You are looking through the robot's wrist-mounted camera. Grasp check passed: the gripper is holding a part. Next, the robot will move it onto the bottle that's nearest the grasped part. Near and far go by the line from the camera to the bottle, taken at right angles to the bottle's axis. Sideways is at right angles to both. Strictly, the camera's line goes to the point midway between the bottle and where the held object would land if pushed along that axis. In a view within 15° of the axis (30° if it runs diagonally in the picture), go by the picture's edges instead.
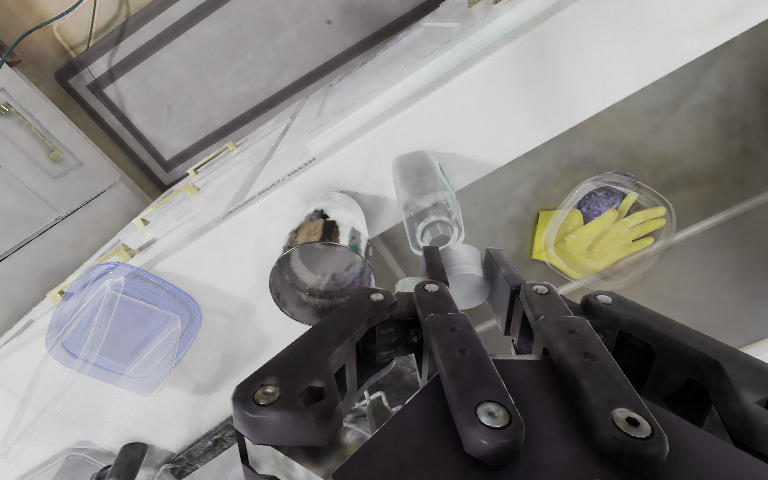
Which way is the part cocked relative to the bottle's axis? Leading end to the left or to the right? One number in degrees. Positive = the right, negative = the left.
+8
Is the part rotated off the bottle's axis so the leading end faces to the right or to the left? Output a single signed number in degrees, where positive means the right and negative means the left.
+8
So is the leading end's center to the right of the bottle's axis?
yes
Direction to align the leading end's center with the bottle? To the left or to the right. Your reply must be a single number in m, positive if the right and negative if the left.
-0.0042
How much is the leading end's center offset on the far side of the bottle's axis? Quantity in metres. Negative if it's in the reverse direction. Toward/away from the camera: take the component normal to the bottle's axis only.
-0.0104
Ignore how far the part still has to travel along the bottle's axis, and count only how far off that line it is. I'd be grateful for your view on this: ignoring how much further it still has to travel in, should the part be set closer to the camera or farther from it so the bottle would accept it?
farther
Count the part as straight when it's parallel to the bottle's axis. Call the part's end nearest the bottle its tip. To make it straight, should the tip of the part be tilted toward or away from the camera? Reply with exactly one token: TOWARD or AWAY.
AWAY
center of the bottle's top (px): (441, 246)
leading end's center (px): (457, 262)
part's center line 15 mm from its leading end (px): (461, 285)
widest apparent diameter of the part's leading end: 51 px
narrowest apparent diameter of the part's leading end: 36 px
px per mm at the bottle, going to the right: 1.8
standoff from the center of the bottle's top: 0.0327 m
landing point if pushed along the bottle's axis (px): (443, 228)
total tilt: 10 deg
